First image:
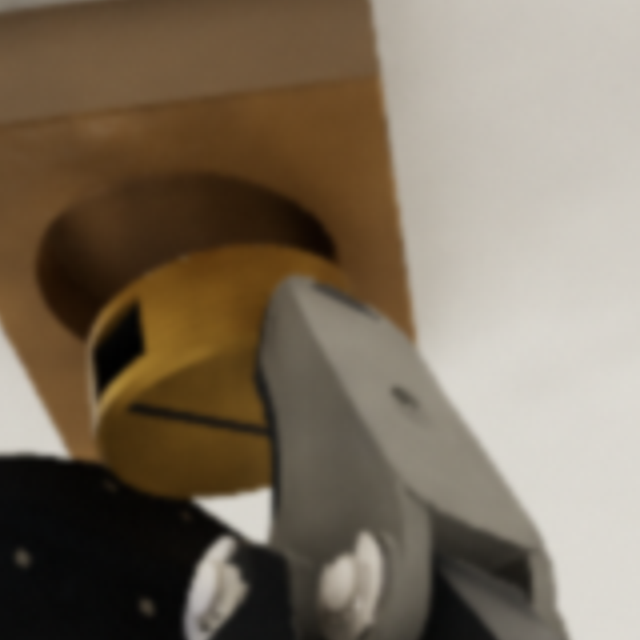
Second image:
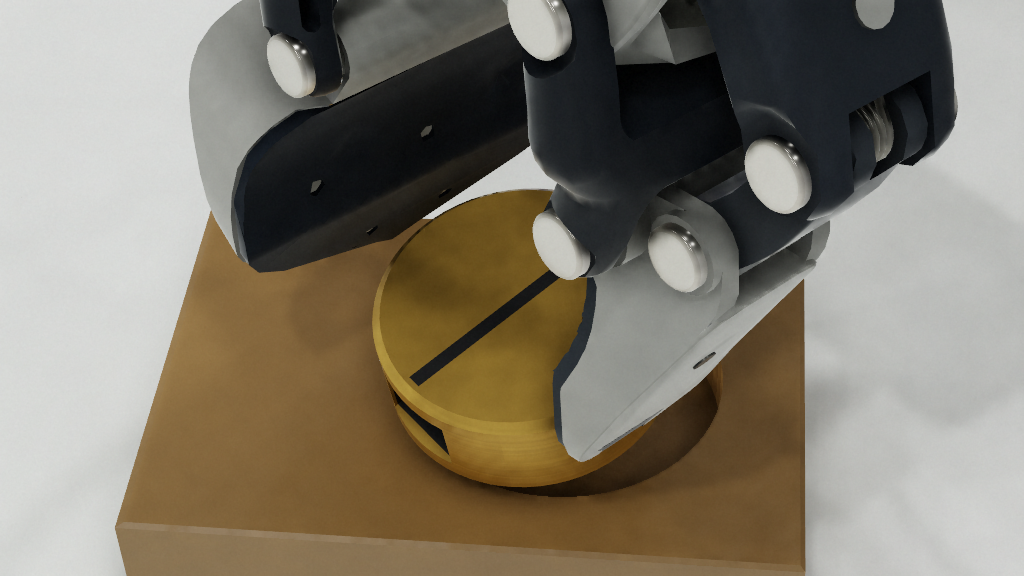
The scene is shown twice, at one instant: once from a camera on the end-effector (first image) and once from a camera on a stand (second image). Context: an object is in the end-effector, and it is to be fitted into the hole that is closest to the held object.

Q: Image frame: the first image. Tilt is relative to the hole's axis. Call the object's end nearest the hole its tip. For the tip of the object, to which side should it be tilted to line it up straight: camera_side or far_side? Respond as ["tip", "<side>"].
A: ["tip", "far_side"]
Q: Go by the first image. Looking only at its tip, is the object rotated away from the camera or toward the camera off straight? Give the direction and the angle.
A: Toward the camera, 2°
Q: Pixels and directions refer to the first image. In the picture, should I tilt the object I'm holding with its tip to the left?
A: No
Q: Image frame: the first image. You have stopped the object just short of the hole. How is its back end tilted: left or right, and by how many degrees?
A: Right, 12°
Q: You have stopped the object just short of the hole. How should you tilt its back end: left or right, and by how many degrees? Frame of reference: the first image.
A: Left, 12°
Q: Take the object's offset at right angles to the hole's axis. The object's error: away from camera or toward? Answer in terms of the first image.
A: Away from the camera.
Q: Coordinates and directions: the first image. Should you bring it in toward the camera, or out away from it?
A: In toward the camera
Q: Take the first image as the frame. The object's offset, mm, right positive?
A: 5.7 mm
